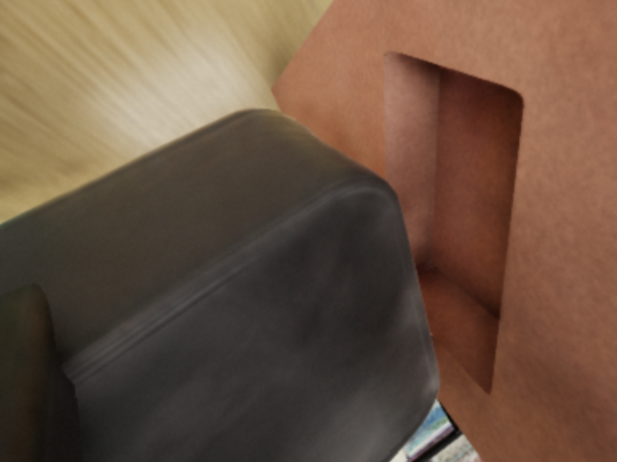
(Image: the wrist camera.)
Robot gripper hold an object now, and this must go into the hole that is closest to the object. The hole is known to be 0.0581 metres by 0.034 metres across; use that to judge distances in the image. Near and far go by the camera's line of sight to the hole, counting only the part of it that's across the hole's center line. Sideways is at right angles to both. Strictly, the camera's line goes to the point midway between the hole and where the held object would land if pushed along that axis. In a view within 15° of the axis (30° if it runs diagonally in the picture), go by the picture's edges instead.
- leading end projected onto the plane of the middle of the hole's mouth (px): (435, 221)
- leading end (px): (370, 248)
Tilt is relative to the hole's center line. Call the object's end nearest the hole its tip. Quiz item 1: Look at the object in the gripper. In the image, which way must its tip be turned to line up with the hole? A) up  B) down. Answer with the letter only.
B
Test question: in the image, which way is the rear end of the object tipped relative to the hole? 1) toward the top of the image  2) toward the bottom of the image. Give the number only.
2
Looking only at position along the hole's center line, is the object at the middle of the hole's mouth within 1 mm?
no
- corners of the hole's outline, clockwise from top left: (383, 48), (533, 86), (489, 406), (386, 282)
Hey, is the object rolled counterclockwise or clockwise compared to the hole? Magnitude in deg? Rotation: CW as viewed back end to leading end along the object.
1° clockwise
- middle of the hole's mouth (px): (434, 219)
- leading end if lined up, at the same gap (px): (368, 245)
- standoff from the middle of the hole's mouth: 14 mm
